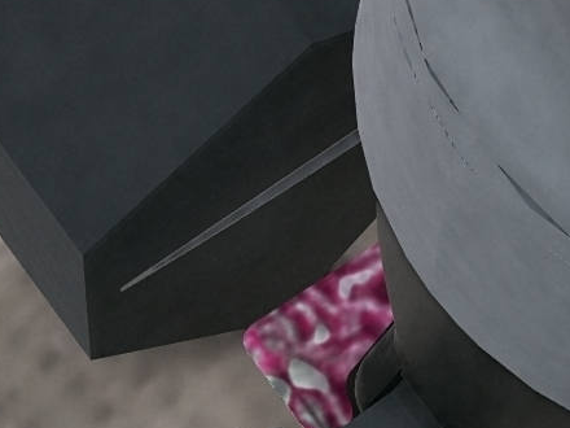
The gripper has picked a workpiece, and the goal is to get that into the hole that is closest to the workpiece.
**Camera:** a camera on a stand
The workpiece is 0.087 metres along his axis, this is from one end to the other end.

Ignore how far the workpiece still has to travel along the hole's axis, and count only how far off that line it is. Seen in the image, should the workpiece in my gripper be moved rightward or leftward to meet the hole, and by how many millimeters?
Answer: Leftward, 1.8 mm
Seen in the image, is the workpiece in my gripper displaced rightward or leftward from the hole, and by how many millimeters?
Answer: Rightward, 1.8 mm
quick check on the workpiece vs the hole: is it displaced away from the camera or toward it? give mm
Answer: away from the camera, 3.4 mm
